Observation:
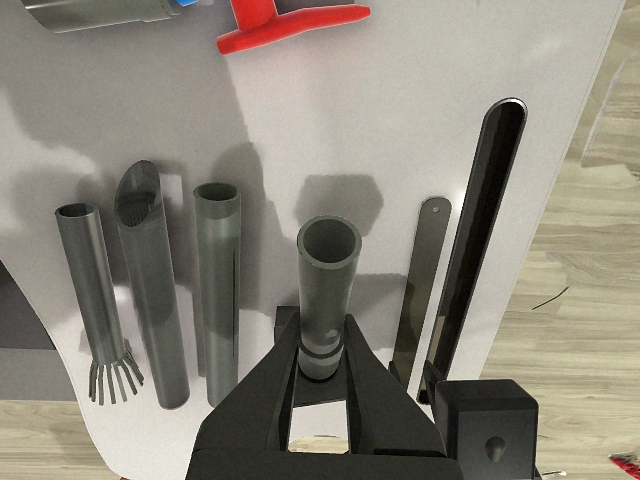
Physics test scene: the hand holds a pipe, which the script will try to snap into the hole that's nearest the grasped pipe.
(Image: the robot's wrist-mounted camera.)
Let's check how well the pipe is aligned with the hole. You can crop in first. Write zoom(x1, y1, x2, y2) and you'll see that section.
zoom(260, 280, 370, 390)
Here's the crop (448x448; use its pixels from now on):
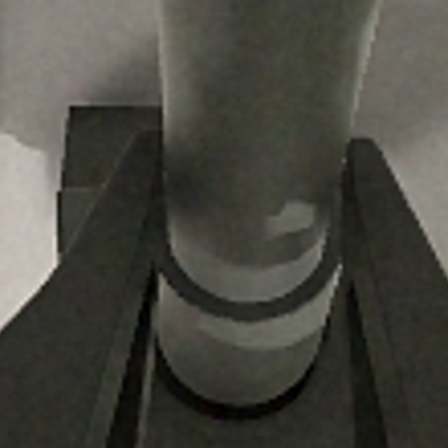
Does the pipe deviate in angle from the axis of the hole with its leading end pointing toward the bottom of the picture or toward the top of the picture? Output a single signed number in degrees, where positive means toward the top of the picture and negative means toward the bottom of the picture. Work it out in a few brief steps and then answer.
Leading end at (239, 318)
50 mm back along its center line: (248, 215)
If it were straight, that would be at (284, 241)
The difference has a component of 25.3 px toward the top of the picture
At about 7.73 px/mm, that's 25.3 / 7.73 = 3.3 mm
Its rear end leans asin(3.3 / 50) = 4° that way, so its leading end points toward the bottom of the picture
So: -4
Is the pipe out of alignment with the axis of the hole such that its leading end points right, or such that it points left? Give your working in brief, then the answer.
Leading end at (239, 318)
50 mm back along its center line: (248, 215)
If it were straight, that would be at (284, 241)
The difference has a component of 35.6 px left
At about 7.62 px/mm, that's 35.6 / 7.62 = 4.7 mm
Its rear end leans asin(4.7 / 50) = 5° that way, so its leading end points right
So: right
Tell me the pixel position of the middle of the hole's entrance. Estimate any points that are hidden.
(235, 319)
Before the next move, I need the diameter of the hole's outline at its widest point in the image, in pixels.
198 px
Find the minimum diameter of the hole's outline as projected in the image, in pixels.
187 px
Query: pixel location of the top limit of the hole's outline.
(235, 224)
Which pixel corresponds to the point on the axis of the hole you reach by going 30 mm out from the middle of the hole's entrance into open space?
(259, 277)
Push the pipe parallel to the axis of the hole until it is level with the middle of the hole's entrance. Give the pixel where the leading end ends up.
(237, 321)
